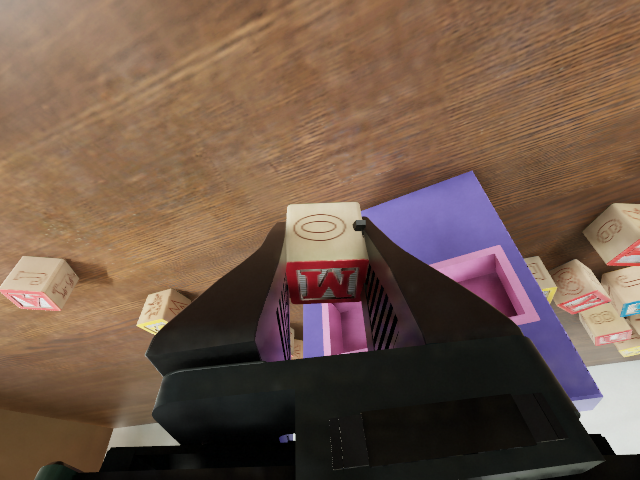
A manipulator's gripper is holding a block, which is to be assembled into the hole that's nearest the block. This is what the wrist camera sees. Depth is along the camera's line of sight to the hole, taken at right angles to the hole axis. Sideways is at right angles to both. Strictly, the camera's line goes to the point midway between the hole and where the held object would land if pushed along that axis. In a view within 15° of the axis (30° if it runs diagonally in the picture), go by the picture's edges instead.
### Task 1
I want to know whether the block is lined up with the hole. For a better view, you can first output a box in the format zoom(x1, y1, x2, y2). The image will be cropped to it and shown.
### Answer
zoom(220, 190, 410, 380)
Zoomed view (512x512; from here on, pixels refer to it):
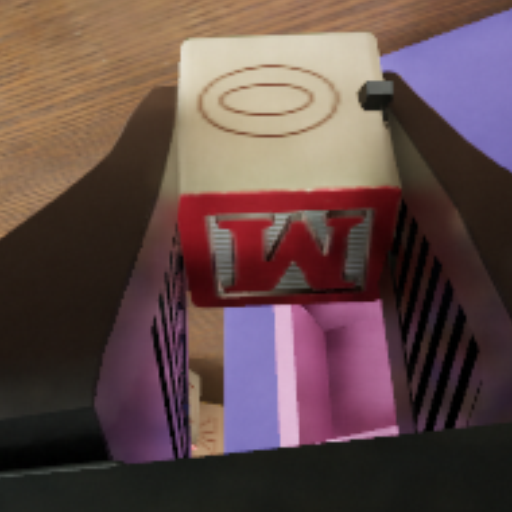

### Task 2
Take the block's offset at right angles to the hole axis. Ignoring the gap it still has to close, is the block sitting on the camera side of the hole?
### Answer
No

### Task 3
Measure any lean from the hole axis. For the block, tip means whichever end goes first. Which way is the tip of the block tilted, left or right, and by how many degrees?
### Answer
Left, 21.2 degrees

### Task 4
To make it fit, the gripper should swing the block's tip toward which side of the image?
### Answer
Right

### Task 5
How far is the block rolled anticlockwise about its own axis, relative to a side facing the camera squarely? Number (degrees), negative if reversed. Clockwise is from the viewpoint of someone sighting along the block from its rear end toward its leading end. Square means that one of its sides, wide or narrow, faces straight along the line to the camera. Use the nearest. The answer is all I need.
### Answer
1.9

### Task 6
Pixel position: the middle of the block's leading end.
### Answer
(284, 226)

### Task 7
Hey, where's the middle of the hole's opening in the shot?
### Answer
(369, 348)

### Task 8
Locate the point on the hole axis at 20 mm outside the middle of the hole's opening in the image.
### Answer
(328, 303)

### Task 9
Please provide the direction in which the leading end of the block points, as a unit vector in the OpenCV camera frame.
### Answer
[0.02, 0.65, 0.76]

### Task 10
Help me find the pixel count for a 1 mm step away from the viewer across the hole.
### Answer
4.6

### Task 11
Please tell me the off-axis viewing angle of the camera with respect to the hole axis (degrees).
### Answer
31.1

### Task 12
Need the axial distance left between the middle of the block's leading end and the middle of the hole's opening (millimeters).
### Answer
37.5

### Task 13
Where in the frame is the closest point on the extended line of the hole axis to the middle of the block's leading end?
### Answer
(285, 257)

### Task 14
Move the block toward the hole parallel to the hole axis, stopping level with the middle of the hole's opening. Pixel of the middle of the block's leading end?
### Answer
(366, 320)

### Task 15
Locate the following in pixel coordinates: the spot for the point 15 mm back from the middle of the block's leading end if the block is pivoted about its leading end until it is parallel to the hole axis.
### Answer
(242, 178)
